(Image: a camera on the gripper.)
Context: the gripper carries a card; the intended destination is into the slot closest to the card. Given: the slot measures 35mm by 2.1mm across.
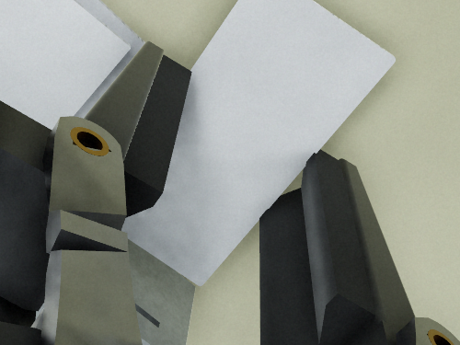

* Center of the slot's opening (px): (109, 286)
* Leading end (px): (147, 250)
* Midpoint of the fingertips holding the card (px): (227, 144)
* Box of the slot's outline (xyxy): [56, 242, 159, 328]
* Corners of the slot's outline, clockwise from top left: (58, 242), (159, 322), (158, 328), (56, 247)
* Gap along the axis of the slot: 0.011 m
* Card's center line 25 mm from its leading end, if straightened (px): (214, 194)
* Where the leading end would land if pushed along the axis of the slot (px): (120, 272)

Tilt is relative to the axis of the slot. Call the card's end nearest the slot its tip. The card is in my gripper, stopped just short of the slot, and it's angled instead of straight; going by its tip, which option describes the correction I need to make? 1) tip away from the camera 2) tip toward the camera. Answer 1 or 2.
2

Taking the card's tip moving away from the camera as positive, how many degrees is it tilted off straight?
2°

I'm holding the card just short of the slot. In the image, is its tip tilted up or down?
Down

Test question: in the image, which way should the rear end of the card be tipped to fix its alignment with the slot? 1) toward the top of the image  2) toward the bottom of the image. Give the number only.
2

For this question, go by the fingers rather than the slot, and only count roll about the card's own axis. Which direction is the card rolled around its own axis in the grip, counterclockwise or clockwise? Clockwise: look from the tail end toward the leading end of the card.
Clockwise

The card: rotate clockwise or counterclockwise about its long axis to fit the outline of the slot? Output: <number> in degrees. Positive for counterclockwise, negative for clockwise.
+6

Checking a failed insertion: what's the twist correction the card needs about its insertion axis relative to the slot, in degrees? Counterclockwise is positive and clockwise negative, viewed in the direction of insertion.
6°

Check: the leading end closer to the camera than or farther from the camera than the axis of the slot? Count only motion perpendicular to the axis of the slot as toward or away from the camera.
Farther

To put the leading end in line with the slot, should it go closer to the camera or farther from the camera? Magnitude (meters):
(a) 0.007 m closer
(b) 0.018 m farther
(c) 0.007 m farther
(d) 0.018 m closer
a
